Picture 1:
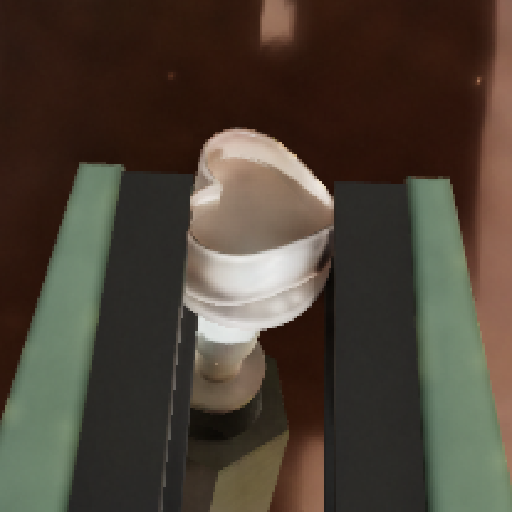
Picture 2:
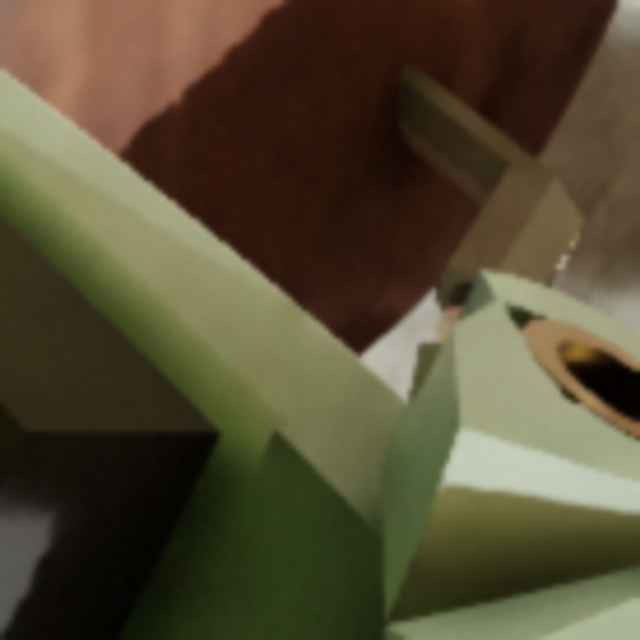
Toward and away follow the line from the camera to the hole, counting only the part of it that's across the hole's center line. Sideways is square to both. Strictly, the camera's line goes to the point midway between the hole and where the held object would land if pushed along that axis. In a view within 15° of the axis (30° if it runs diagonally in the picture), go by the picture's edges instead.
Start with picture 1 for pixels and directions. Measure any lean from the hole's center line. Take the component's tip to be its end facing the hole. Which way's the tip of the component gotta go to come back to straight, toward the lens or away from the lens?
Toward
